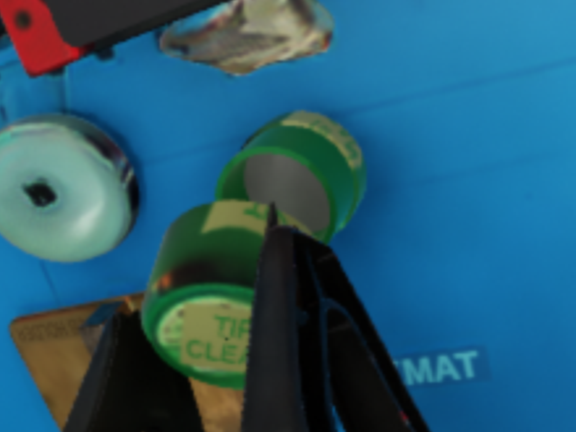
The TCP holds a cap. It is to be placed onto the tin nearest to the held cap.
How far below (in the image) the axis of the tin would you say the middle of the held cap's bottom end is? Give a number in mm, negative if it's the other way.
-0.7
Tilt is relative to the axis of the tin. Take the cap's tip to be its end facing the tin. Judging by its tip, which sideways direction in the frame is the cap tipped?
Left
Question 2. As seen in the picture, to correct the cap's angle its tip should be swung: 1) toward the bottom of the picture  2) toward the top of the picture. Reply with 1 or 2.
1
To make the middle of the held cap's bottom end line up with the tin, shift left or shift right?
left
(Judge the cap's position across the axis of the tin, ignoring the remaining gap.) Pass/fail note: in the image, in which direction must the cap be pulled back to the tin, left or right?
Left
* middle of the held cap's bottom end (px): (243, 265)
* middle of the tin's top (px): (274, 207)
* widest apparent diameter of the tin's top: 129 px
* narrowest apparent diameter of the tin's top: 111 px
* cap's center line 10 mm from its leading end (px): (234, 307)
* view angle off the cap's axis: 46 degrees
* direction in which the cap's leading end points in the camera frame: [0.18, -0.69, 0.70]
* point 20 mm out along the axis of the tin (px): (238, 249)
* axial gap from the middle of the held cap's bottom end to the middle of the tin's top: 26.6 mm
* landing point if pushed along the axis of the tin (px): (291, 207)
